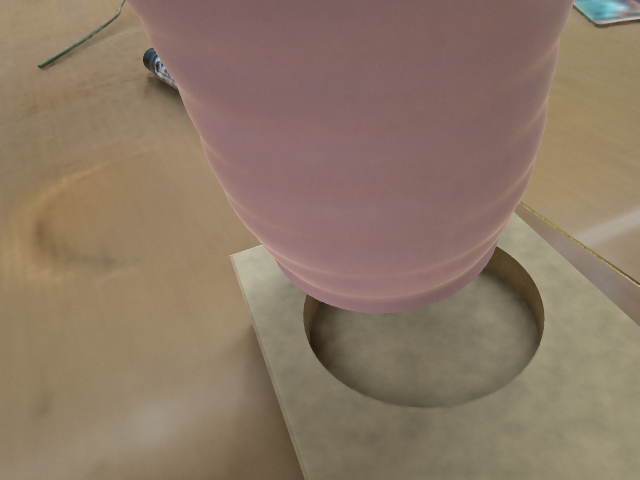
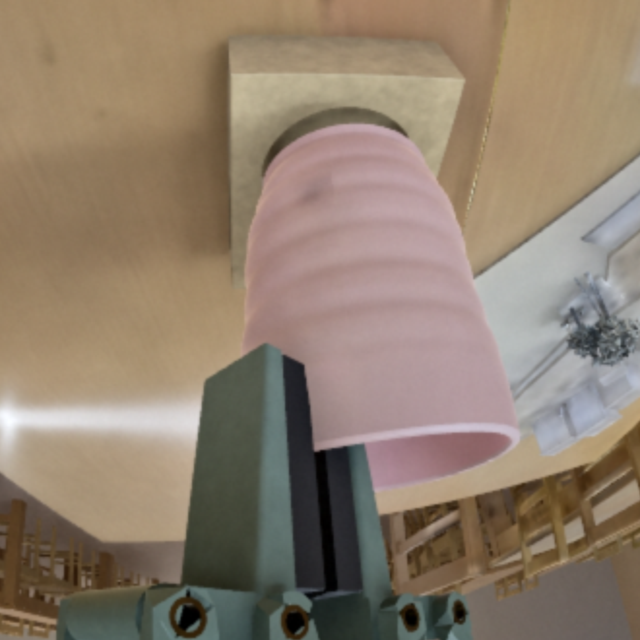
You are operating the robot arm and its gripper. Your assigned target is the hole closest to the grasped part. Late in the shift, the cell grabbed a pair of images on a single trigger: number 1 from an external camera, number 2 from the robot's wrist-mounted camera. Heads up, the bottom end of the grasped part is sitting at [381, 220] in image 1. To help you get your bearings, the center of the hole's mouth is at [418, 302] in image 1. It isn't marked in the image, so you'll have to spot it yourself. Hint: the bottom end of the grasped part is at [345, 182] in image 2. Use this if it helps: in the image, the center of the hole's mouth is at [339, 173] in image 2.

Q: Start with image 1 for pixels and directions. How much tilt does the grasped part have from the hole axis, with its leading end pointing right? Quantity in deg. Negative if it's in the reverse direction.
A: -1
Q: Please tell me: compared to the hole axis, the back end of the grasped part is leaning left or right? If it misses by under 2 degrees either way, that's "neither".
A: neither
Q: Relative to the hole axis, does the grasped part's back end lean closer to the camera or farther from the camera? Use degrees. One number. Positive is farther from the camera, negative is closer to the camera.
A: -8
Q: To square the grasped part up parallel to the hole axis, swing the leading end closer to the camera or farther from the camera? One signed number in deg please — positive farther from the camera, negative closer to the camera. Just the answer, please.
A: -8
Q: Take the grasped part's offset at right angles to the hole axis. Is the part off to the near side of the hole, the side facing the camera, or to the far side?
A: far
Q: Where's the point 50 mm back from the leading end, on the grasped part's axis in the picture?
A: [369, 47]
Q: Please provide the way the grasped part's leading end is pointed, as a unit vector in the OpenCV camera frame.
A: [0.13, 0.65, 0.75]
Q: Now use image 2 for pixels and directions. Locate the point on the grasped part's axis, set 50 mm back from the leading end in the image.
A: [366, 303]
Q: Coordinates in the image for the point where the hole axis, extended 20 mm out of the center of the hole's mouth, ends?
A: [349, 206]
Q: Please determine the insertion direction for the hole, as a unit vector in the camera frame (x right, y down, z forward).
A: [-0.09, -0.71, 0.70]
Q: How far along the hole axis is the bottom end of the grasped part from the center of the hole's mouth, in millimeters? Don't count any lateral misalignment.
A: 21 mm
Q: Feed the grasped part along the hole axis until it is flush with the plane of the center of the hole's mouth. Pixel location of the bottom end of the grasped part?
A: [334, 147]
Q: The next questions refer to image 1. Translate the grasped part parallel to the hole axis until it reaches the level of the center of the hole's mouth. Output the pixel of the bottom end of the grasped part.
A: [385, 276]
